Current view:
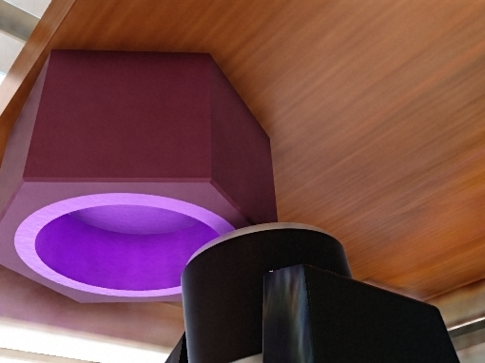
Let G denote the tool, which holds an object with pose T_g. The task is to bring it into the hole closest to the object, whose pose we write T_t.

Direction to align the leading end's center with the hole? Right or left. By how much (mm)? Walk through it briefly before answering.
Leading end at (261, 259), hole at (133, 253)
Gap along the axis ≈ 3.7 mm
Pushed straight in, it lands at (260, 242)
Its miss has a component of 127.1 px right
Scale that way ≈ 4.93 px/mm
Offset = 127.1 / 4.93 = 25.8 mm
Answer: left, 25.8 mm

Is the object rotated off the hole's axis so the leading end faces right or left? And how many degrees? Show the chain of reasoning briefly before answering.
Leading end at (261, 259)
10 mm back along its center line: (270, 307)
If it were straight, that would be at (265, 308)
The difference has a component of 5.5 px right
At about 5.29 px/mm, that's 5.5 / 5.29 = 1.0 mm
Its back end leans asin(1.0 / 10) = 6° that way, so its leading end points left
Answer: left, 6 deg

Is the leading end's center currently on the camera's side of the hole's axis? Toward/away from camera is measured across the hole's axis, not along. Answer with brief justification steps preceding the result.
Leading end at (261, 259), hole at (133, 253)
Gap along the axis ≈ 3.7 mm
Pushed straight in, it lands at (260, 242)
Its miss has a component of 9.9 px towards the camera
Scale that way ≈ 2.27 px/mm
Offset = 9.9 / 2.27 = 4.4 mm
Answer: yes
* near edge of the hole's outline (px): (122, 204)
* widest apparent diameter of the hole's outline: 192 px
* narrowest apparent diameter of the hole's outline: 85 px
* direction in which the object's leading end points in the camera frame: [-0.15, -0.81, 0.56]
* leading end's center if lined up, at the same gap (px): (131, 270)
